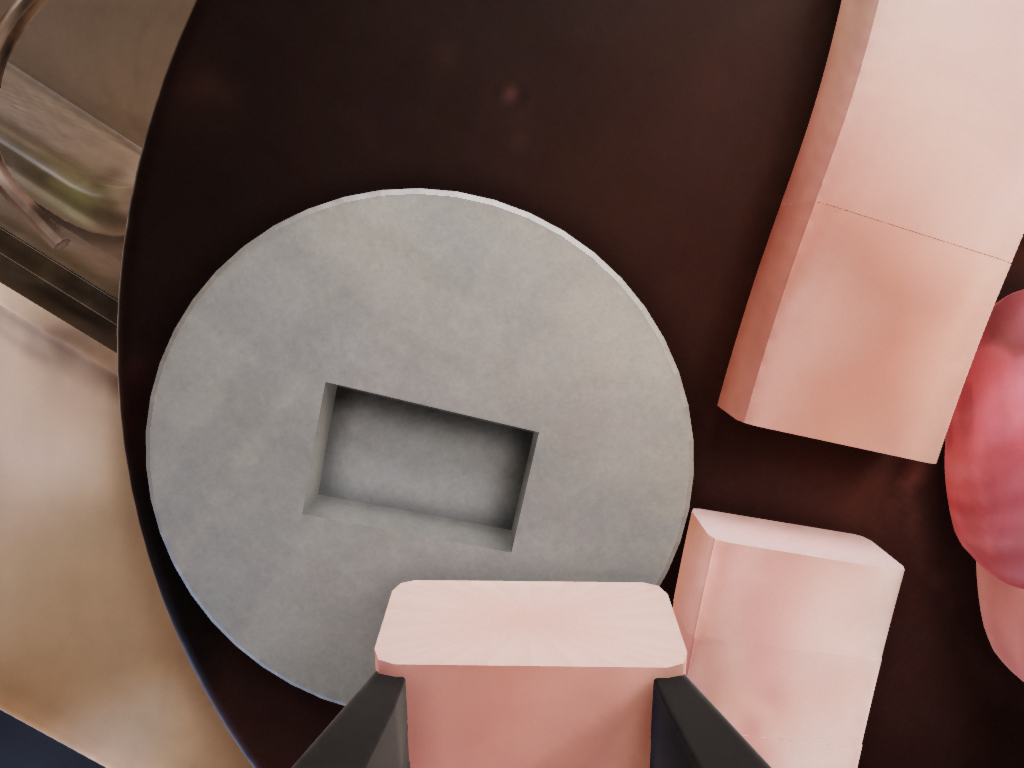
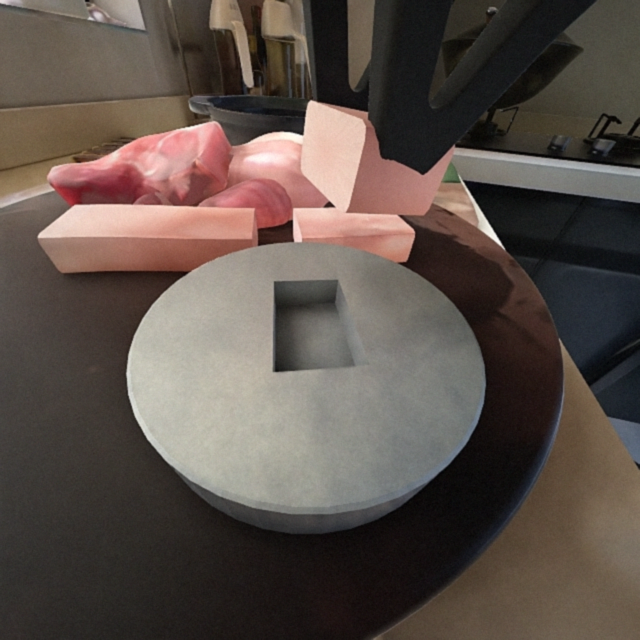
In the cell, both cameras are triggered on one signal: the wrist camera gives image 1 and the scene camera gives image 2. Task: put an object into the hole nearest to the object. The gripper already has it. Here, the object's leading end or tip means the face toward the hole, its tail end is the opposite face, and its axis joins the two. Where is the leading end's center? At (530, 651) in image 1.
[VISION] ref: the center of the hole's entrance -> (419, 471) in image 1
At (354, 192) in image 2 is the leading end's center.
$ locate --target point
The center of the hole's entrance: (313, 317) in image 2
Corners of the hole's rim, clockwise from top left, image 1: (324, 382), (540, 427), (510, 556), (301, 513)
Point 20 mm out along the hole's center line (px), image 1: (403, 508)
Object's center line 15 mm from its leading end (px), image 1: (531, 724)
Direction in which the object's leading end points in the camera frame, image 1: [0.01, -0.29, 0.96]
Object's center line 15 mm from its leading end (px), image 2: (368, 134)
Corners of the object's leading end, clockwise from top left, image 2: (297, 170), (360, 176), (423, 219), (345, 216)
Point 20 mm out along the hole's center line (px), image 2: (316, 261)
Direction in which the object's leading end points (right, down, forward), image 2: [-0.17, 0.74, 0.65]
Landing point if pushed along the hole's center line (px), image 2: (342, 274)
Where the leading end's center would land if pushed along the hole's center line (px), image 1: (526, 568)
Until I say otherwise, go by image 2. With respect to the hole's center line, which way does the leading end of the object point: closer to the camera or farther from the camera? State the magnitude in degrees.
Closer, 2.1 degrees
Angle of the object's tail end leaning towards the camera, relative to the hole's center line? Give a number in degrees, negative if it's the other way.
-2.1
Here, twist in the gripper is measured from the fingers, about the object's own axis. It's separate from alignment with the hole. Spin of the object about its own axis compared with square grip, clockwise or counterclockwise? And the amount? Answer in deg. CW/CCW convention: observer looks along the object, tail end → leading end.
Counterclockwise, 0.8 degrees
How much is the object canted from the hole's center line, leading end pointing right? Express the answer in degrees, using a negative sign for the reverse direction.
-6.2
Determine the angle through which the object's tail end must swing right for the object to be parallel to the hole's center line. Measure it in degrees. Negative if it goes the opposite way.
-6.2
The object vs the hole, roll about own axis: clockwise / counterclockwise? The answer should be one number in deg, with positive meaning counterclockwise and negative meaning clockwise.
+13.4
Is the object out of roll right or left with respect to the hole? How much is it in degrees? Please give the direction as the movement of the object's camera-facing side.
Right, 13.4 degrees
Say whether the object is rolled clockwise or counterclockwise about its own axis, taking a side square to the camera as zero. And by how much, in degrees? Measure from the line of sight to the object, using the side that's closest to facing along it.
Counterclockwise, 31.3 degrees
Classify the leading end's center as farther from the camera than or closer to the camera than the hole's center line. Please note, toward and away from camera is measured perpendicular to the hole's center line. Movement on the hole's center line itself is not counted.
Farther
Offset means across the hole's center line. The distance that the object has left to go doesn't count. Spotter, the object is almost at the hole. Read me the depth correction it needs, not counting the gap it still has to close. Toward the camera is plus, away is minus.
+26 mm
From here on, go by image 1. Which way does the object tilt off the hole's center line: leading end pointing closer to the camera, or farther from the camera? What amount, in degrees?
Closer, 6.5 degrees
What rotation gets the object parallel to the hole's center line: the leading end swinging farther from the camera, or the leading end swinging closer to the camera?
Farther
